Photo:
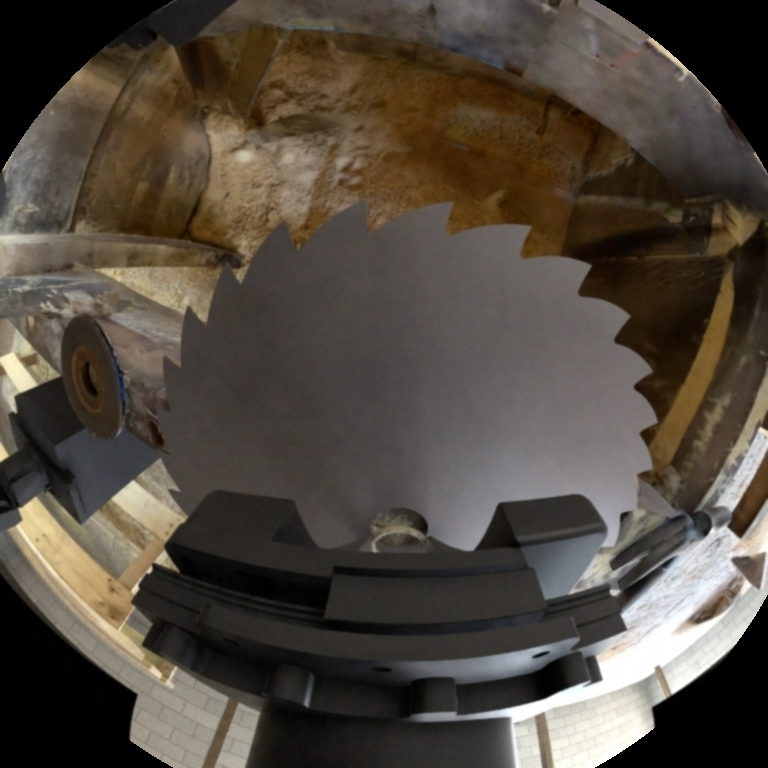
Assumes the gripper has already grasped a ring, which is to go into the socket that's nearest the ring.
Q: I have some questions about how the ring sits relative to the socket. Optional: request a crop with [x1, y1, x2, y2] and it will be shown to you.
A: [340, 500, 450, 610]
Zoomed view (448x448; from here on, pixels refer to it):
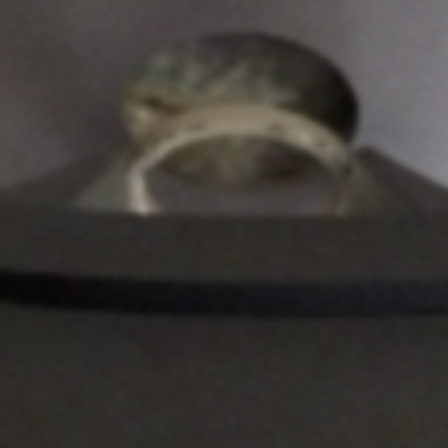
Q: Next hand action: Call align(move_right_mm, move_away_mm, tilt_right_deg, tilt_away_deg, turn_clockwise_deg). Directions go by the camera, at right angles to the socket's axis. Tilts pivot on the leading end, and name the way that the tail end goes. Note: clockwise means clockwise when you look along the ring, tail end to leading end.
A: align(-0.4, -9.3, -1, -3, 0)
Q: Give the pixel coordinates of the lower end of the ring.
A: (239, 179)
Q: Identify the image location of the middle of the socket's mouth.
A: (240, 118)
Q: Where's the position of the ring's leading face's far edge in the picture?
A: (235, 244)
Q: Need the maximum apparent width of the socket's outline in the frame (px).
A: 236 px
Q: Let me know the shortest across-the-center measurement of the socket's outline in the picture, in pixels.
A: 161 px
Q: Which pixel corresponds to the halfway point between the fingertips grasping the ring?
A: (235, 171)
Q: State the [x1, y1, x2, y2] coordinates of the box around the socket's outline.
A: [123, 32, 359, 193]
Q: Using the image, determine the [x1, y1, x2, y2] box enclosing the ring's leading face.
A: [125, 104, 355, 244]
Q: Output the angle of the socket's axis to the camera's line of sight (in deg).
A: 45°
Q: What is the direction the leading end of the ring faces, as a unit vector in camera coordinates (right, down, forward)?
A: [0.06, -0.35, 0.94]
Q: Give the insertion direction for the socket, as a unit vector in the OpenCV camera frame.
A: [0.08, -0.30, 0.95]
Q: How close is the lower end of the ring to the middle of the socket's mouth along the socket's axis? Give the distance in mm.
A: 3 mm
